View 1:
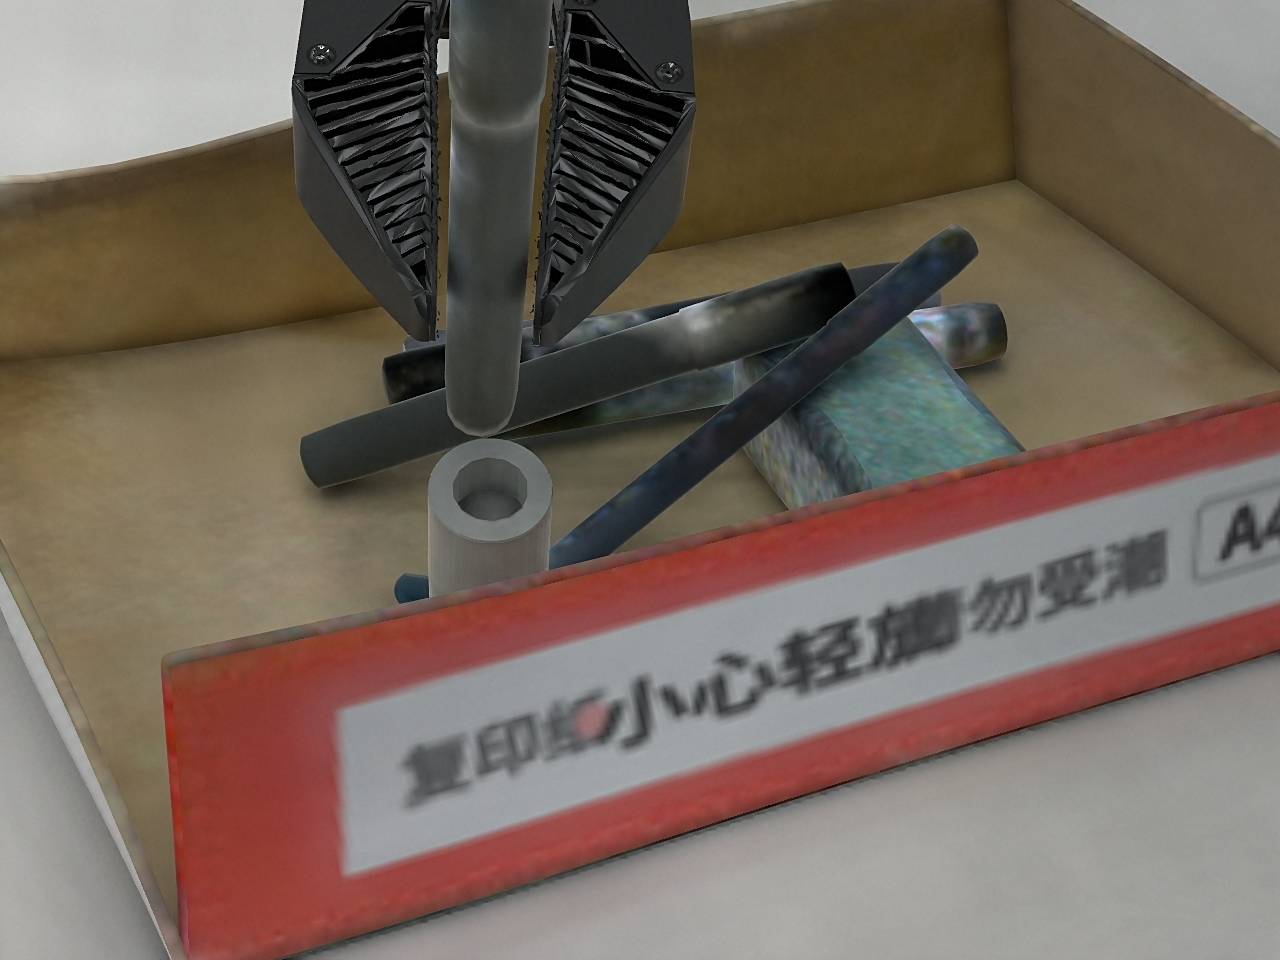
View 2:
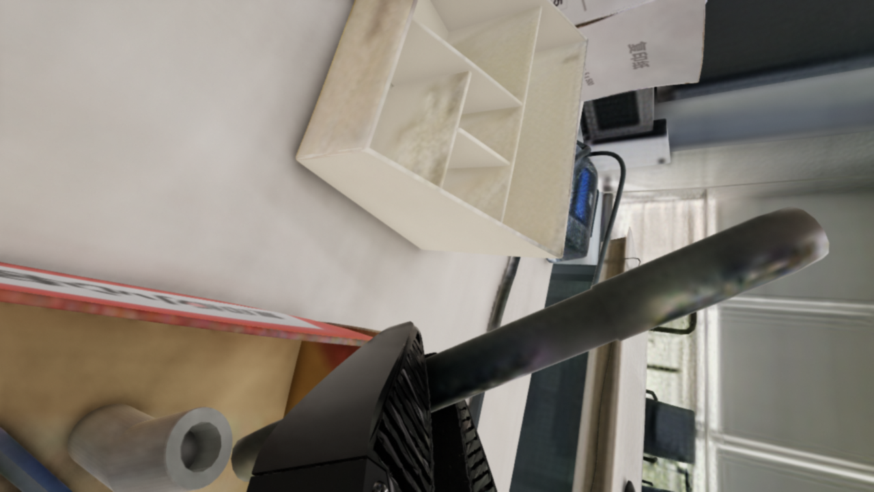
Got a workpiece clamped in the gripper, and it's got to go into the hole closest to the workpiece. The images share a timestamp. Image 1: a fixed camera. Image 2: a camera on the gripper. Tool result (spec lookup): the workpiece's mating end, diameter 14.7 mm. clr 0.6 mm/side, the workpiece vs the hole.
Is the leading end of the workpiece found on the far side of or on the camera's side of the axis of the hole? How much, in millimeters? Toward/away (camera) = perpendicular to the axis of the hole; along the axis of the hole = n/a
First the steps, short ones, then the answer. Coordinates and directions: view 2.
View 2: leading end at (243, 460), hole at (201, 446)
View 1: leading end at (479, 409), hole at (490, 489)
Let g be the gap along the axis, d the offset away from view 2's camera, and s the offset downward in view 2
s ≈ 6.8 mm
In view 2 it looks 11.8 mm out along the axis: 0.63 g + 0.78 d - 0.02 s = 11.8
In view 1 it looks 16.0 mm out along the axis: 0.55 g - 0.37 d + 0.75 s = 16.0
Solving: g = 19.5 mm, d = -0.5 mm
=> camera's side, 0.5 mm

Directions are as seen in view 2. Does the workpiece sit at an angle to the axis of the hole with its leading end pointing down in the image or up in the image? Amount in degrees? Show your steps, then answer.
Leading end at (243, 460)
50 mm back along its center line: (376, 406)
If it were straight, that would be at (376, 434)
The difference has a component of 27.7 px up in the image
At about 3.67 px/mm, that's 27.7 / 3.67 = 7.5 mm
Its back end leans asin(7.5 / 50) = 9° that way, so its leading end points down in the image
=> down, 9°

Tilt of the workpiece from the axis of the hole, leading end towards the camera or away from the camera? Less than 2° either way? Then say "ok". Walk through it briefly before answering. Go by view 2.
If it were straight, the workpiece would be seen about 43° from end-on
It's seen about 47° from end-on
Its back end leans 47 - 43 = 4° away from the camera, so its leading end points towards the camera
=> towards
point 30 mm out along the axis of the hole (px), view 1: (493, 405)
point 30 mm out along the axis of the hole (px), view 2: (269, 431)
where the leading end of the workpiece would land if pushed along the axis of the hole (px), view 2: (200, 468)
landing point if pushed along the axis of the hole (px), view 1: (478, 463)
